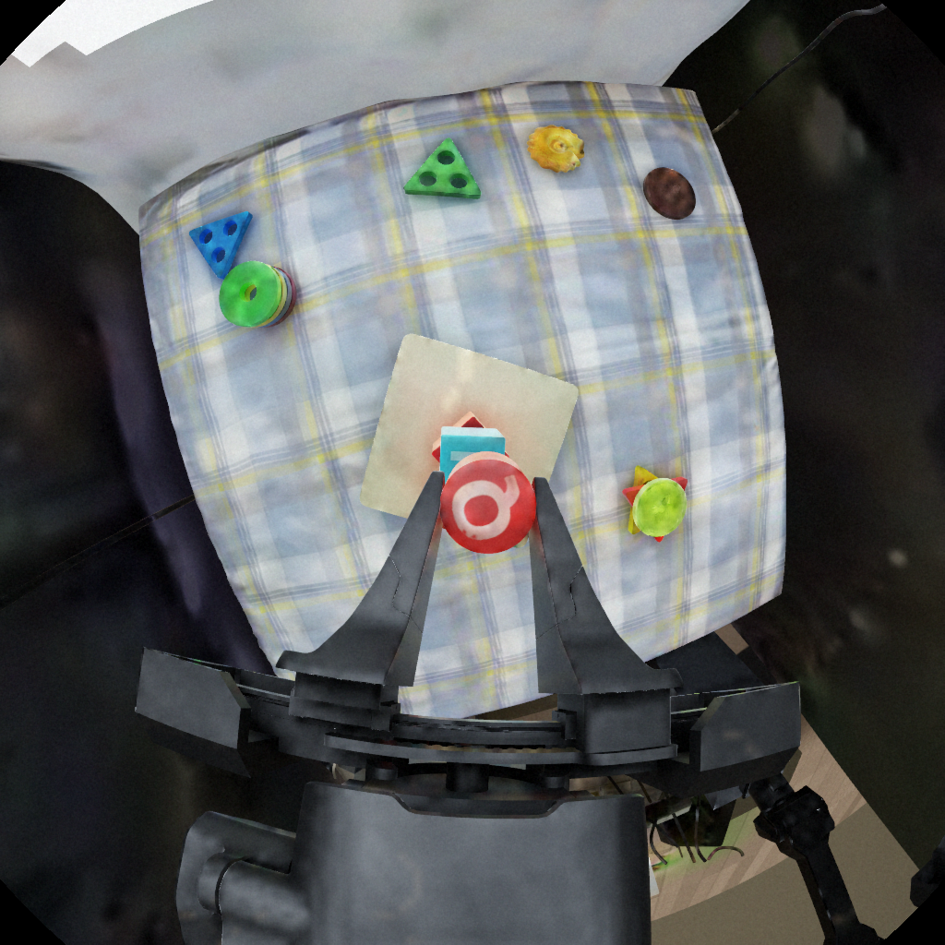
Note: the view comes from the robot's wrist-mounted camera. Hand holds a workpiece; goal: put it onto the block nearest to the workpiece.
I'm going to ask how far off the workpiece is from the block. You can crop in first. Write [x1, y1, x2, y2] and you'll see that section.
[410, 410, 570, 570]
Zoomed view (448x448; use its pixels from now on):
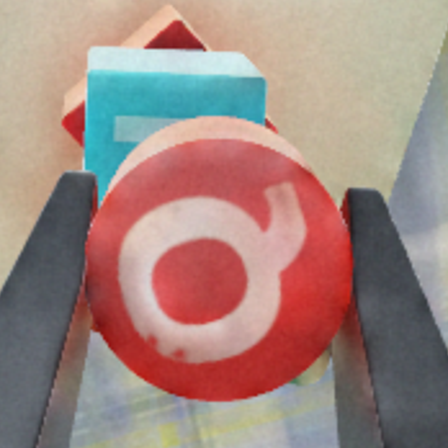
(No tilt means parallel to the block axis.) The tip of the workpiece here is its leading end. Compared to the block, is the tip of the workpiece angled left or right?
Right.
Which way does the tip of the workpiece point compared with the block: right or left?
Right
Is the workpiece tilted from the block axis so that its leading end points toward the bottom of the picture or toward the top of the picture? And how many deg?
down, 5°
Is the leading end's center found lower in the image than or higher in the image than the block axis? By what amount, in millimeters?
lower, 1.6 mm
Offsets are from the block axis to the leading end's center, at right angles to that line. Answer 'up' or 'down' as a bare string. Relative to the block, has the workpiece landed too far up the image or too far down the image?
down
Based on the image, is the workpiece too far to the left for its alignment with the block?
No
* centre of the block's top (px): [173, 163]
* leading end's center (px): [214, 228]
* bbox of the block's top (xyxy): [79, 68, 269, 253]
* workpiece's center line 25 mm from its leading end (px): [218, 268]
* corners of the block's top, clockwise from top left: [86, 68], [269, 76], [257, 253], [79, 247]
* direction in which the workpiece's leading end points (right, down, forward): [0.02, -0.14, 0.99]
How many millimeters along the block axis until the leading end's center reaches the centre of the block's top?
Can't tell exactly when looking along the axis: probably 18 to 39 mm. A look from the side would settle it.
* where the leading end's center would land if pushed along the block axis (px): [195, 172]
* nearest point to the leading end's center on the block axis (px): [188, 217]
